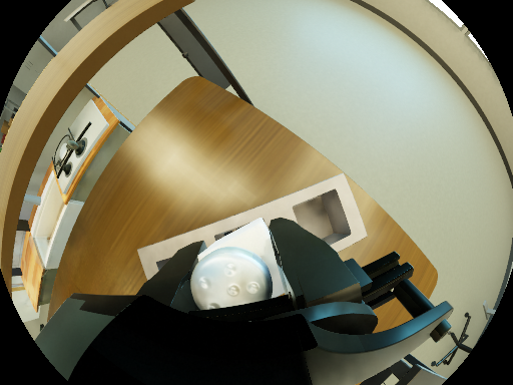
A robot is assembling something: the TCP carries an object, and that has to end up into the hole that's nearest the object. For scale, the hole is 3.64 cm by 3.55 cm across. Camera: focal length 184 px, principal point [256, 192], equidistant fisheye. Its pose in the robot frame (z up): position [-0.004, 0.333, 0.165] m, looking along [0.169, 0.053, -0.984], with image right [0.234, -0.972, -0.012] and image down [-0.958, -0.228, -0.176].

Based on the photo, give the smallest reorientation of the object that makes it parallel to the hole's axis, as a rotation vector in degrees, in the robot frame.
[-1, 1, 0]
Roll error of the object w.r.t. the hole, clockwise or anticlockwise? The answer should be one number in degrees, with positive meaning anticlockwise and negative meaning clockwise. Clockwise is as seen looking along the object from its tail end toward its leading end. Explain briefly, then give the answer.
Across its leading end, its midline runs from [226, 265] to [274, 239]
Matched to the hole, that would run from [224, 261] to [275, 243]
So it's rolled about 8° anticlockwise
Answer: 8
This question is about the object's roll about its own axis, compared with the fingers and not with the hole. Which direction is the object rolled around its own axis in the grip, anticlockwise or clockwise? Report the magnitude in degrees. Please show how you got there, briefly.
Across its leading end, its midline runs from [226, 265] to [274, 239]
Square in the fingers, that would run from [224, 259] to [276, 245]
So it's rolled about 14° anticlockwise
Answer: 14 degrees anticlockwise
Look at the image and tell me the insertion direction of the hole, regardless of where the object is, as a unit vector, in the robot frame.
[0.00, 0.00, -1.00]
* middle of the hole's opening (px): [247, 251]
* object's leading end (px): [250, 252]
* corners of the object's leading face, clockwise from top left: [213, 242], [261, 216], [286, 262], [239, 286]
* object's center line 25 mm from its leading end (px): [248, 260]
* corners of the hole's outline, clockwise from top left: [212, 235], [263, 217], [281, 266], [231, 283]
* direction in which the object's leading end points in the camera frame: [0.00, 0.16, 0.99]
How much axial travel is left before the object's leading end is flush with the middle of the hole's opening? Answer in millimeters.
Can't tell exactly from nearly end-on: probably 0 to 9 mm. A look from the side would settle it.
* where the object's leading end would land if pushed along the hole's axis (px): [250, 252]
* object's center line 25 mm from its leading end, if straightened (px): [247, 260]
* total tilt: 1 degree
